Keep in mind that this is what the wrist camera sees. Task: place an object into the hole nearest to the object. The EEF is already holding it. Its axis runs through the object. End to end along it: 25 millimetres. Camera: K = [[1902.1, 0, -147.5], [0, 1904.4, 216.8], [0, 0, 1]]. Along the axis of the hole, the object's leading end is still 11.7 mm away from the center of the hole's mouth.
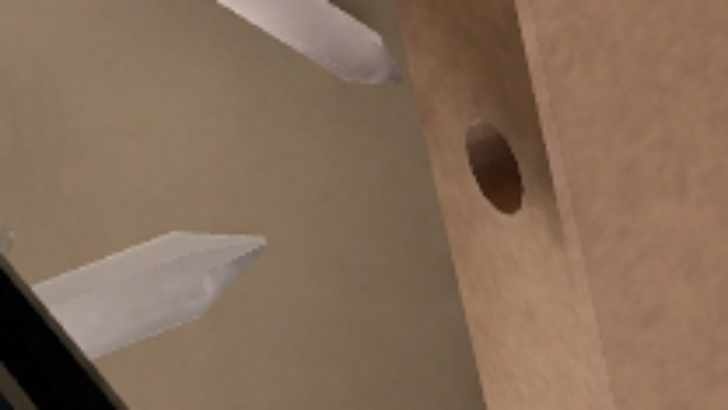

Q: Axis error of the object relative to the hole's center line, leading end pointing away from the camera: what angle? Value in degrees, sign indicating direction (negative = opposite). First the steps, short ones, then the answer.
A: If it were straight, the object would be seen about 72° from end-on
It's seen about 72° from end-on
Its back end leans 72 - 72 = 0°
Answer: 0

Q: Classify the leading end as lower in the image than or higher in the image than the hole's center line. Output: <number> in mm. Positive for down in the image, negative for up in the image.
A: -0.4

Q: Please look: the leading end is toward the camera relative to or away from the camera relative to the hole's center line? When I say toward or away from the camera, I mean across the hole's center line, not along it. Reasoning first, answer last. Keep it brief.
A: Leading end at (265, 243), hole at (493, 167)
Gap along the axis ≈ 11.7 mm
Pushed straight in, it lands at (476, 165)
Its miss has a component of 15.7 px away from the camera
Scale that way ≈ 8.87 px/mm
Offset = 15.7 / 8.87 = 1.8 mm
Answer: away

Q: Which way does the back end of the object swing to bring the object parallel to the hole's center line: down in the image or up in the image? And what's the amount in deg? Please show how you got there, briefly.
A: Leading end at (265, 243)
10 mm back along its center line: (79, 315)
If it were straight, that would be at (79, 312)
The difference has a component of 3.2 px down in the image
At about 20.58 px/mm, that's 3.2 / 20.58 = 0.2 mm
Its back end leans asin(0.2 / 10) = 1° that way, so its leading end points up in the image
Answer: 1° up
